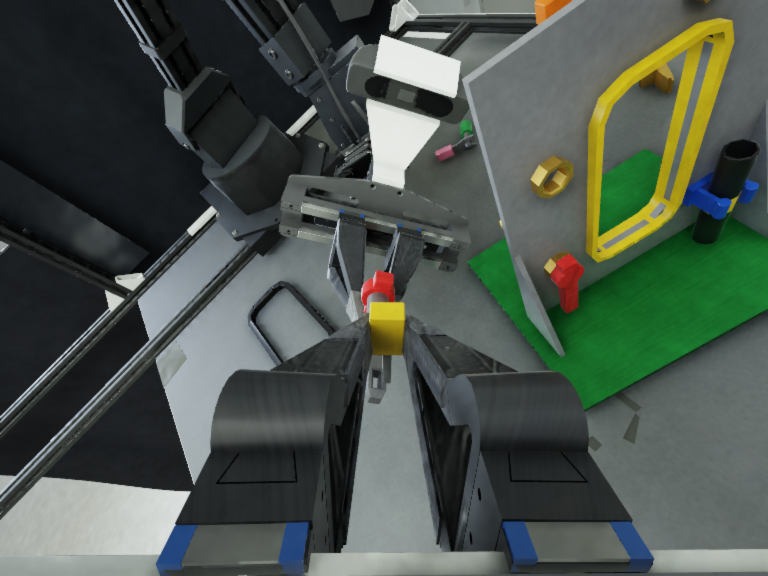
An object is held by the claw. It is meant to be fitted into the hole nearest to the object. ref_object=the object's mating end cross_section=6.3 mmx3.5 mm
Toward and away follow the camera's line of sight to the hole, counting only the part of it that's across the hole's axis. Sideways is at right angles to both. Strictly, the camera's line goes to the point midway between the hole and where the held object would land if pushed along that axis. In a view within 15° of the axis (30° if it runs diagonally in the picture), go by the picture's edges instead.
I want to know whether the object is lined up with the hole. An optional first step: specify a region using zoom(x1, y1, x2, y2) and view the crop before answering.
zoom(320, 330, 440, 450)
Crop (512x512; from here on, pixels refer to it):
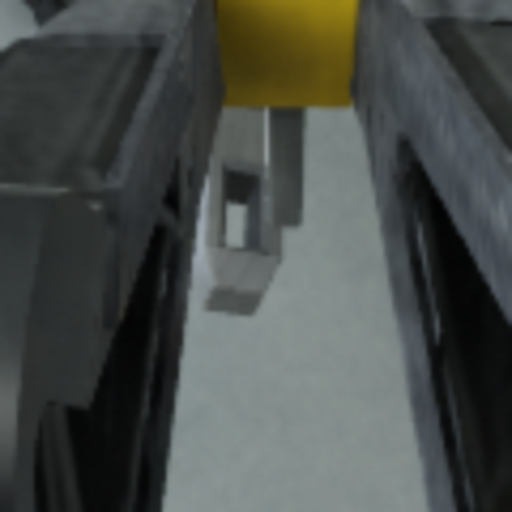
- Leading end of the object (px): (284, 212)
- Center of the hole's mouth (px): (245, 205)
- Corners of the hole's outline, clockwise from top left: (227, 164), (265, 170), (264, 249), (224, 243)
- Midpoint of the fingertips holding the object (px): (289, 15)
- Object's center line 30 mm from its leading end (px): (286, 45)
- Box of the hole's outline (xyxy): [224, 164, 265, 249]
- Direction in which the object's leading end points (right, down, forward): [0.00, 0.68, 0.73]
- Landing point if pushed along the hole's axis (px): (244, 282)
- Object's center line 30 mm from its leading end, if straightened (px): (376, 49)
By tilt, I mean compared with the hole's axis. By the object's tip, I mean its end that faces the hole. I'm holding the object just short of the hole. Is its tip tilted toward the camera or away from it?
Away from the camera.
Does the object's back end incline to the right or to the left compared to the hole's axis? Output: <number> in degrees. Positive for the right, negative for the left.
-13.8
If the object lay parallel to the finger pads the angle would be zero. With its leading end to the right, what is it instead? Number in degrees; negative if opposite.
1.4
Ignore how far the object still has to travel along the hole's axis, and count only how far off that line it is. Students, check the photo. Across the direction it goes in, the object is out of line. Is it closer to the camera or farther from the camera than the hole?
Closer
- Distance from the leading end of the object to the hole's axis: 9.4 mm
